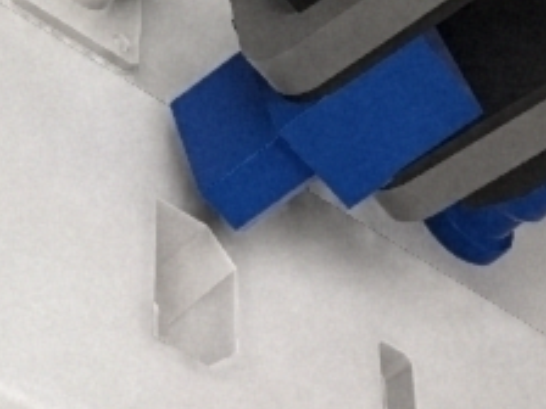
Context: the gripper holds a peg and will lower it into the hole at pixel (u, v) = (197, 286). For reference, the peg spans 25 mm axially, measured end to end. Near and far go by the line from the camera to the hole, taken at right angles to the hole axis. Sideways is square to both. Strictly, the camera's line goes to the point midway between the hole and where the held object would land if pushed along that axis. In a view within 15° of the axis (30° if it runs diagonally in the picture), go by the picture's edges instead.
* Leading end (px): (207, 171)
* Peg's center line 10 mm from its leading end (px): (289, 112)
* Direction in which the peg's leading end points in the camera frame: [-0.77, 0.56, 0.32]
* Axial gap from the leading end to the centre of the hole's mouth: 3.9 mm
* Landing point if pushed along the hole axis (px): (183, 193)

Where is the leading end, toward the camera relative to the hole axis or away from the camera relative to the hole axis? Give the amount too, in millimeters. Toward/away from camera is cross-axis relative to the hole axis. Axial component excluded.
9.0 mm away

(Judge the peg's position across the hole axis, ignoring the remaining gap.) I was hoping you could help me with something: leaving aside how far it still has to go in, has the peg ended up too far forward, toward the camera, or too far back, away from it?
back

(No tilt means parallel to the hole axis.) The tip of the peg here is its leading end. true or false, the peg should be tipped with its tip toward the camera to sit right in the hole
false

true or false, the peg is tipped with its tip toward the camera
true
